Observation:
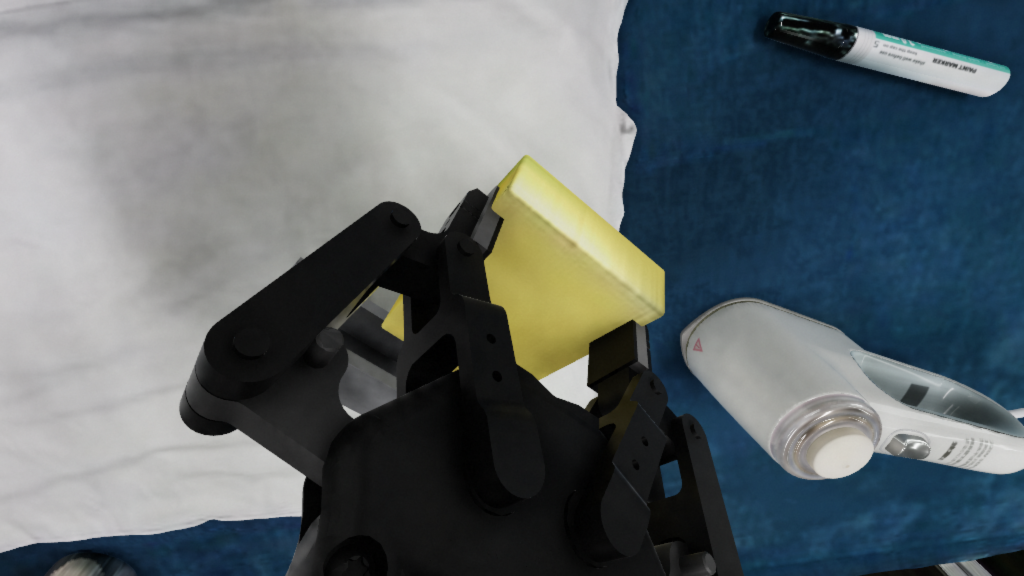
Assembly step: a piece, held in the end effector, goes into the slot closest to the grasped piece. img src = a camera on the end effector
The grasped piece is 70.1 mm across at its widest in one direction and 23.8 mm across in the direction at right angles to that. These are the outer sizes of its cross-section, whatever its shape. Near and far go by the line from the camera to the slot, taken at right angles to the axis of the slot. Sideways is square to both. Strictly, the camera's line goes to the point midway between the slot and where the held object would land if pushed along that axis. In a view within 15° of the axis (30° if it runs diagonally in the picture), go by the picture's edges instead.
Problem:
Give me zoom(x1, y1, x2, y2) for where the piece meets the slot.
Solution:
zoom(260, 130, 680, 550)
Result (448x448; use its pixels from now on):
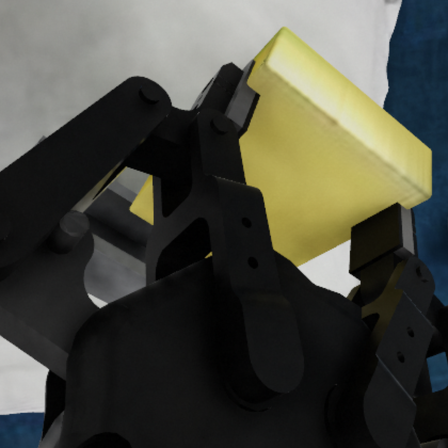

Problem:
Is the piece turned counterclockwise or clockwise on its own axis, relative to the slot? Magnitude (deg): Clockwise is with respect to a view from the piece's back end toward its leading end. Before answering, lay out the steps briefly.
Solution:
Across its leading end, its midline runs from (139, 191) to (261, 269)
Matched to the slot, that would run from (138, 192) to (261, 268)
So it's rolled about 1° clockwise
Answer: clockwise, 1 degree

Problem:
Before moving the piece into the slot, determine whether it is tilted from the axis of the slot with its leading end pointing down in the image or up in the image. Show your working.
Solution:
Leading end at (203, 231)
50 mm back along its center line: (264, 184)
If it were straight, that would be at (265, 188)
The difference has a component of 3.3 px up in the image
At about 2.51 px/mm, that's 3.3 / 2.51 = 1.3 mm
Its back end leans asin(1.3 / 50) = 1° that way, so its leading end points down in the image
Answer: down

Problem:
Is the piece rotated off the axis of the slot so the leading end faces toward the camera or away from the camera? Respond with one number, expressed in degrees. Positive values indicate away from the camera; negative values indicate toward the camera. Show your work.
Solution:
If it were straight, the piece would be seen about 36° from end-on
It's seen about 37° from end-on
Its back end leans 37 - 36 = 1° away from the camera, so its leading end points toward the camera
Answer: -1

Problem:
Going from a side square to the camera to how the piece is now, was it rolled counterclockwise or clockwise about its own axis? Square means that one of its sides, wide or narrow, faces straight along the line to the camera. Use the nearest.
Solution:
counterclockwise

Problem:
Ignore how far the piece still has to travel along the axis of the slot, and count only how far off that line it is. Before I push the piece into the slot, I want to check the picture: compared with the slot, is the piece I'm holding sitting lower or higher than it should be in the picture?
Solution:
lower

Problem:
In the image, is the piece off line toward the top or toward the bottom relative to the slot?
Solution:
Toward the bottom

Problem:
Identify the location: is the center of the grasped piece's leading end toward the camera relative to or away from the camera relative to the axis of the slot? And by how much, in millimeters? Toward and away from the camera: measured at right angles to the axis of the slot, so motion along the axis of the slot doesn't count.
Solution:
away, 7.9 mm

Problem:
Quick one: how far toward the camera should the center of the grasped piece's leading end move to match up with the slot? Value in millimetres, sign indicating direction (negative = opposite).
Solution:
+7.9
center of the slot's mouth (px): (133, 229)
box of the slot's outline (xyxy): [54, 172, 199, 285]
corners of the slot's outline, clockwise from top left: (82, 172), (199, 244), (182, 285), (54, 211)
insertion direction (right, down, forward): [-0.59, 0.44, 0.68]
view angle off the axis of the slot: 30 degrees
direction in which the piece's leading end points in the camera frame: [-0.58, 0.47, 0.66]
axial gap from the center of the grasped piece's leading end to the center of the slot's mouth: 33.9 mm
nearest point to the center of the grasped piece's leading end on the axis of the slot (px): (162, 203)
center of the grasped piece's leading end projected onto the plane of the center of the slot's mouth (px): (171, 254)
